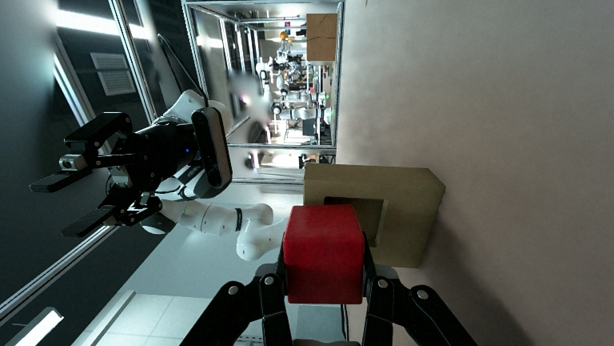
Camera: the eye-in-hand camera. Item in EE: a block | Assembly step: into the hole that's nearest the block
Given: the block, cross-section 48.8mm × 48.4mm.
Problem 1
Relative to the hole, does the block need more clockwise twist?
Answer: Yes.
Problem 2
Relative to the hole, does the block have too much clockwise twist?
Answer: No.
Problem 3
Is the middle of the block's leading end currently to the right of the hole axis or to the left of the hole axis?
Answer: Left
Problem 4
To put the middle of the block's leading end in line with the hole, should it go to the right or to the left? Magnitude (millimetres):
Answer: Right, 25 mm
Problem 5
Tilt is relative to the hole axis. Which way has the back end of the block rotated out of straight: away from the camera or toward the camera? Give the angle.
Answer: Toward the camera, 10.7°
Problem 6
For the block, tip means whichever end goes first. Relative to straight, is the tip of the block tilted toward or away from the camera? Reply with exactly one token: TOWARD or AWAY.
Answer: AWAY
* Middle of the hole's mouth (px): (352, 223)
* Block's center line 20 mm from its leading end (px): (323, 245)
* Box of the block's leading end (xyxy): [292, 203, 352, 256]
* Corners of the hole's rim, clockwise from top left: (324, 196), (388, 199), (378, 247), (321, 243)
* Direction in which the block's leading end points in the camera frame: [0.05, -0.27, 0.96]
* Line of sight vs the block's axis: 30.6°
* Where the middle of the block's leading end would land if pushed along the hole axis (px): (322, 223)
